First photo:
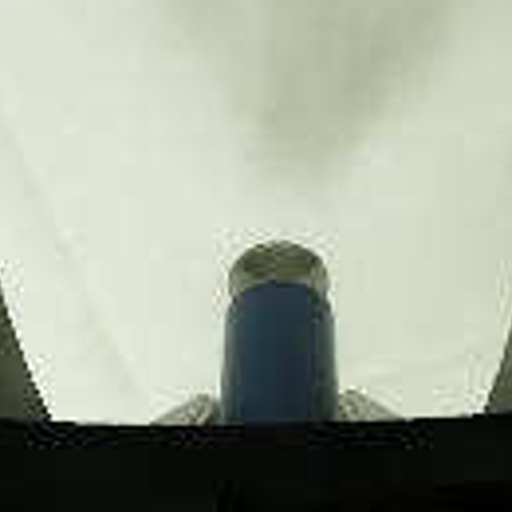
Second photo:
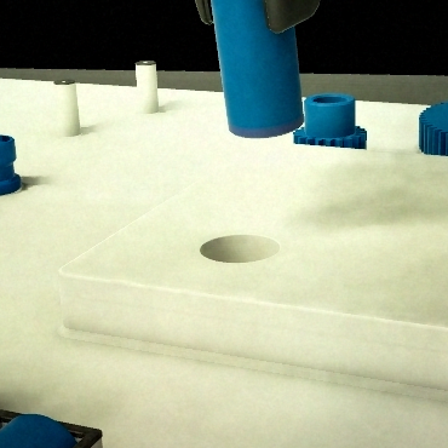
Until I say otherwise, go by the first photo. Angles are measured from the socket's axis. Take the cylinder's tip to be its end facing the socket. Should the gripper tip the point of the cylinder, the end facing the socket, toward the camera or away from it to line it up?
Away from it
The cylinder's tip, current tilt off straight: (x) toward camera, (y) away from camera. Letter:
x
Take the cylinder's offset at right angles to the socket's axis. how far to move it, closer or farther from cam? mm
farther, 9.4 mm
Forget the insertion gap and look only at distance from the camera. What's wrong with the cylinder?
Too close to the camera.
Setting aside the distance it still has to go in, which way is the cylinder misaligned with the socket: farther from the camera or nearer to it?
Nearer
